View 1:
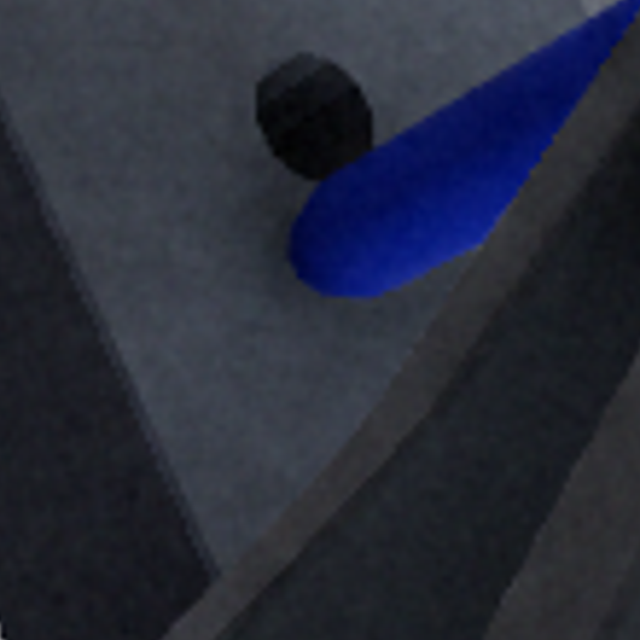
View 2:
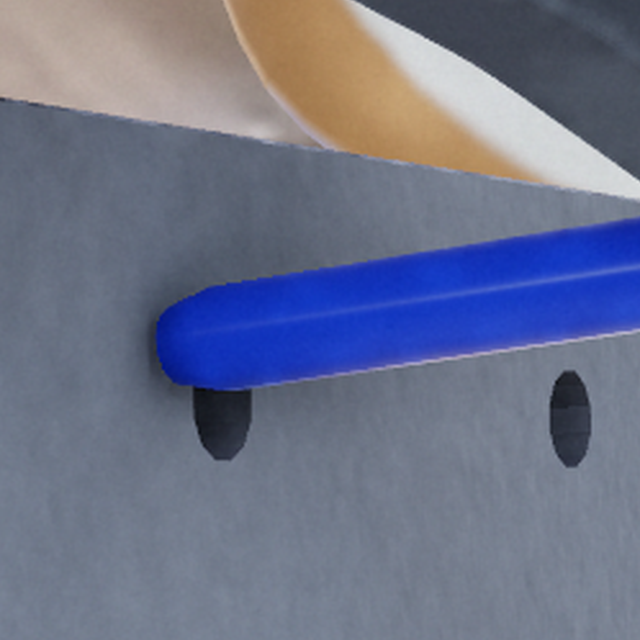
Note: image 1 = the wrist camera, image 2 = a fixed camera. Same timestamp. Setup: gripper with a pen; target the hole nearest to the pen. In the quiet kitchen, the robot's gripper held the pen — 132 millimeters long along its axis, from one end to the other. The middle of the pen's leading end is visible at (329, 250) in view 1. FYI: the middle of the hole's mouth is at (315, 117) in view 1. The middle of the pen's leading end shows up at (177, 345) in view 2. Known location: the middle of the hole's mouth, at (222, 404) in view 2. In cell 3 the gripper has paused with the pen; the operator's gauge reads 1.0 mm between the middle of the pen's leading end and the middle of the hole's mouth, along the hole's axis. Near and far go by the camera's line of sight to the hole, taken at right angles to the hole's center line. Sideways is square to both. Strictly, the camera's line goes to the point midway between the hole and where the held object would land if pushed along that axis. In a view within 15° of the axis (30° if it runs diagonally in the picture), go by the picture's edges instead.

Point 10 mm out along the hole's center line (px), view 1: (398, 62)
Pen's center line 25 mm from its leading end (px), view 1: (532, 136)
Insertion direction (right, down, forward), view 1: [-0.49, 0.38, 0.78]
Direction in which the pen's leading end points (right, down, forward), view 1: [-0.42, 0.33, 0.84]
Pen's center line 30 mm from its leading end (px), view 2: (532, 291)
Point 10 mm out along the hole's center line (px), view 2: (337, 401)
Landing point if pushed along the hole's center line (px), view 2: (166, 346)
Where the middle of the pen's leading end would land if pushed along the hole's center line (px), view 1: (321, 255)
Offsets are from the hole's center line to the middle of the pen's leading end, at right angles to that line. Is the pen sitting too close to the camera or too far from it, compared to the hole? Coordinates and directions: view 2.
Too close
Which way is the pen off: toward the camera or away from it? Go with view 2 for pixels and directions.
Toward the camera, 8.0 mm.
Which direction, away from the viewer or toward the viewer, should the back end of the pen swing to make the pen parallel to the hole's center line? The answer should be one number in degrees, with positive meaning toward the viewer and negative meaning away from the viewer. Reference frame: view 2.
-1.2
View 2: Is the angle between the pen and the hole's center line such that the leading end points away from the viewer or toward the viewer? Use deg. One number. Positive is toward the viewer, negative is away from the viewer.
-1.2
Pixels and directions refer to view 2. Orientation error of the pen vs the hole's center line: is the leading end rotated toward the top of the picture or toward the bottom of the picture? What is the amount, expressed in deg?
Down, 5.6°
